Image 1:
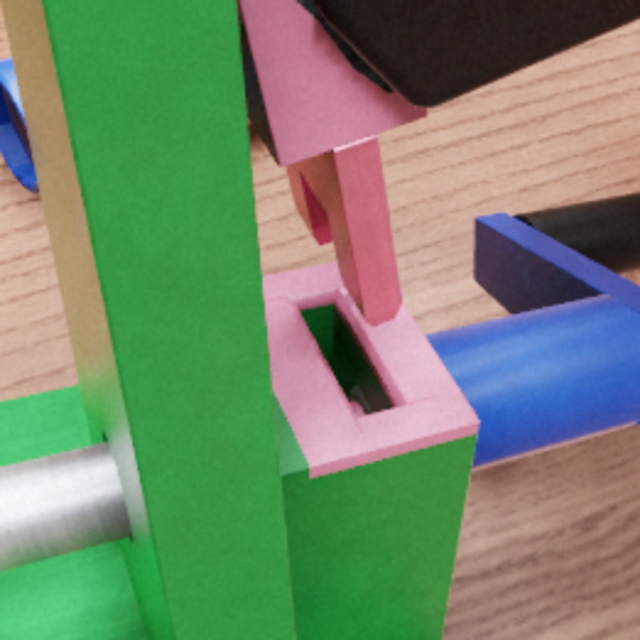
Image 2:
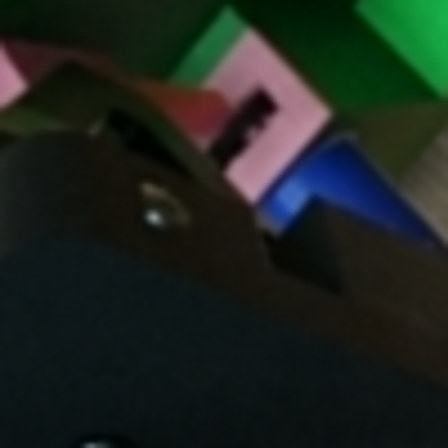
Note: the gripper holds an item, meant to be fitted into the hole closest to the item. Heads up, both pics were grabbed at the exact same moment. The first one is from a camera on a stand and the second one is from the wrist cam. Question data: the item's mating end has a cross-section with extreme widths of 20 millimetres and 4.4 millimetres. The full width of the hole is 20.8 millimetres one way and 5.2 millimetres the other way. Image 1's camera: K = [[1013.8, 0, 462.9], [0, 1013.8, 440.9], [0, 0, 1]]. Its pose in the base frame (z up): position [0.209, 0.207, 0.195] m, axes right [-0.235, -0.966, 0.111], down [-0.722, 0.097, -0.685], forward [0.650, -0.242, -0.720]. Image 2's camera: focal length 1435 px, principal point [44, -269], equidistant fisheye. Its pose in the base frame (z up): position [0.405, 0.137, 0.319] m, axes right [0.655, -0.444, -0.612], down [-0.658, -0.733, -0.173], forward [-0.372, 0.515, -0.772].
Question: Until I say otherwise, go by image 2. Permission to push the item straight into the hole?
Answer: No. Swing the item's back end 8° toward the bottom of the picture and 9° nearer to the camera, pivoting on its leading end. Move the item 0.0005 m further from the camera. Then push it straight in.
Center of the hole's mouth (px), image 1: [344, 348]
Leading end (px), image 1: [350, 270]
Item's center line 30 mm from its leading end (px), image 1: [299, 13]
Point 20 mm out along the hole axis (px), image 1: [350, 201]
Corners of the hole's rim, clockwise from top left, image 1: [292, 298], [335, 290], [402, 402], [355, 414]
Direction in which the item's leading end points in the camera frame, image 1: [0.06, 0.60, 0.80]
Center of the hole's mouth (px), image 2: [230, 141]
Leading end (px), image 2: [197, 146]
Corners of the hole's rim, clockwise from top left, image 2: [257, 83], [280, 107], [202, 197], [181, 173]
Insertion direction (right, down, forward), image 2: [0.61, 0.17, 0.77]
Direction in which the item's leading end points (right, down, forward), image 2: [0.73, 0.26, 0.63]
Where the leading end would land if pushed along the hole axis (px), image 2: [232, 141]
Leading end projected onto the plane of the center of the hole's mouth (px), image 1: [347, 345]
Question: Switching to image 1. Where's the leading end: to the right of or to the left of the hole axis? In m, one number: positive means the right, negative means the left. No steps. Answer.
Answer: 0.0003
